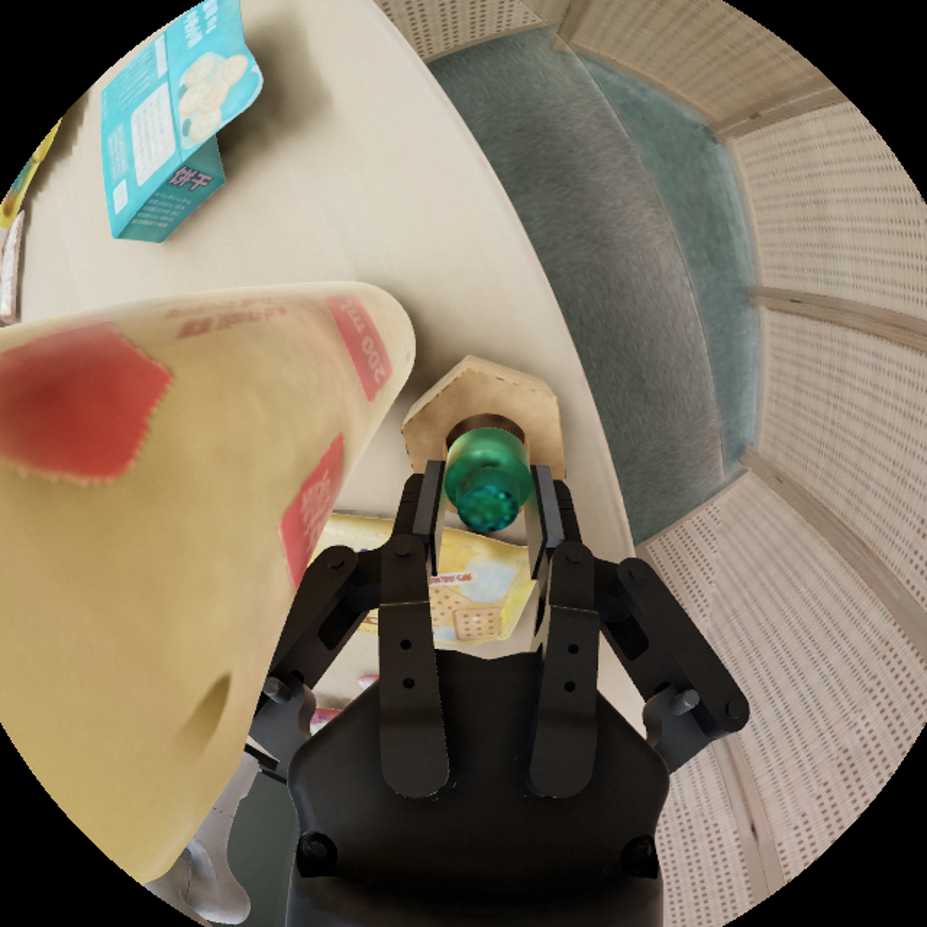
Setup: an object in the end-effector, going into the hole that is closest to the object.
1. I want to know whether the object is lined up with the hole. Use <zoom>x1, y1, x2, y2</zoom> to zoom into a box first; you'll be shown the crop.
<zoom>390, 350, 580, 540</zoom>
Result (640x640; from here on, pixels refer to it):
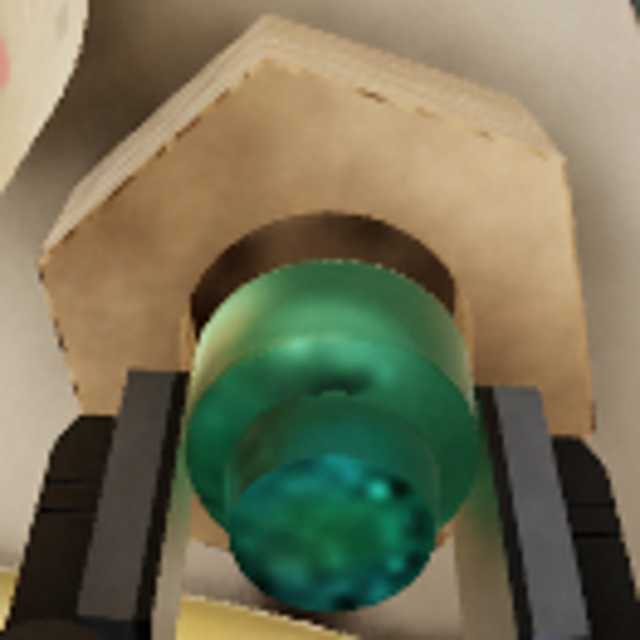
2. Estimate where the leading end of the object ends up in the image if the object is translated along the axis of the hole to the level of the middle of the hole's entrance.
(329, 338)
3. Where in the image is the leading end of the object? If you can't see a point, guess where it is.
(332, 375)
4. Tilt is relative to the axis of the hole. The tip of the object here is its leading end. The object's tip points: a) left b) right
b
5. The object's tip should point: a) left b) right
a
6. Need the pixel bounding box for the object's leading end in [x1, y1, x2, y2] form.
[195, 254, 469, 482]
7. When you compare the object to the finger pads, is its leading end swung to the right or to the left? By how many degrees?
Right, 1°
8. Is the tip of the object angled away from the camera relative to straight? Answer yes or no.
no
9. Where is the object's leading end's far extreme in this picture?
(340, 483)
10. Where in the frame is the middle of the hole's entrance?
(326, 352)
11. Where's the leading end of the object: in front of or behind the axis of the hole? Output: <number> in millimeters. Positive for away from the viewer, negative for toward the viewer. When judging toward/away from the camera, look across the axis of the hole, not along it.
-1.8
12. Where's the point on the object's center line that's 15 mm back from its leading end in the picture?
(331, 455)
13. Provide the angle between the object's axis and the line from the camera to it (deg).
34°
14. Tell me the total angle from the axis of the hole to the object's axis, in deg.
8°
